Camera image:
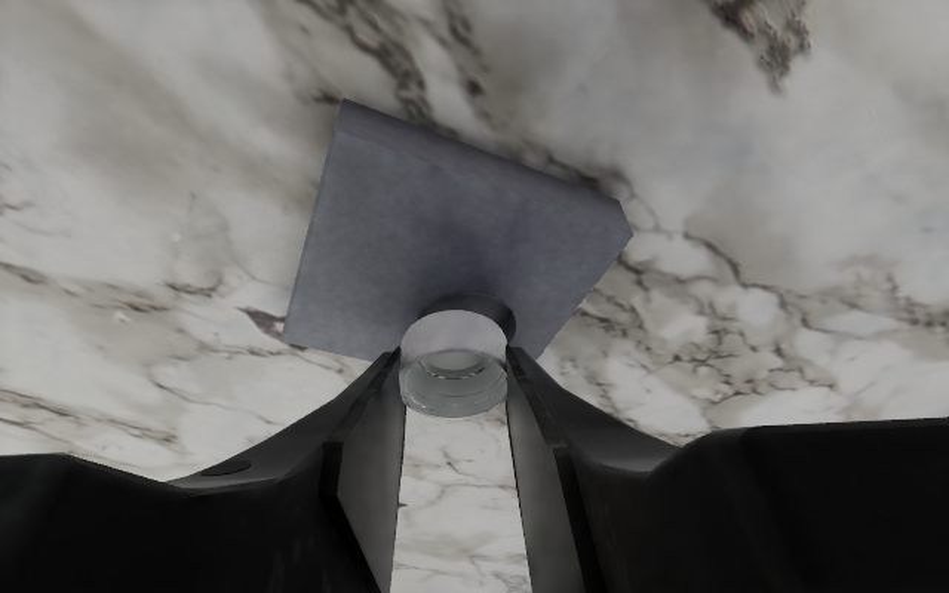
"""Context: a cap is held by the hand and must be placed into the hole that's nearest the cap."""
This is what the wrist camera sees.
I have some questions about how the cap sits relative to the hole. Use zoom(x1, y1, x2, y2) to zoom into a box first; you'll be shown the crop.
zoom(340, 170, 600, 430)
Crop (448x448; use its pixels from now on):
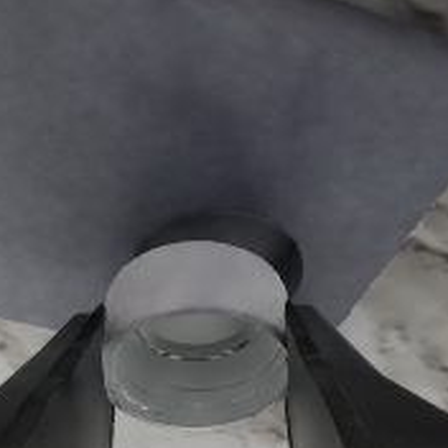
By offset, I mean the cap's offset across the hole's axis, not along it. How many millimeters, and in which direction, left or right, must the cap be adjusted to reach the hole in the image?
3.5 mm, right
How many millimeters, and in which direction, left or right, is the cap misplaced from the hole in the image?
3.5 mm, left
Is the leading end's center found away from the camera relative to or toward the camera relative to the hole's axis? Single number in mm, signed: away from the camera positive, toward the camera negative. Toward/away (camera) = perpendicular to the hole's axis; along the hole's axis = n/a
-7.8
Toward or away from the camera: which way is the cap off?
Toward the camera
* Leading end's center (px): (196, 301)
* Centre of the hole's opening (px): (216, 273)
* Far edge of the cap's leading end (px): (198, 357)
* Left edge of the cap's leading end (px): (106, 304)
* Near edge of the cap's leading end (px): (194, 236)
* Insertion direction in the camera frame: [-0.04, -0.69, 0.72]
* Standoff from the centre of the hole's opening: 13.4 mm
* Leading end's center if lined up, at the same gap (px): (218, 330)
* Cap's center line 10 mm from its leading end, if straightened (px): (197, 349)
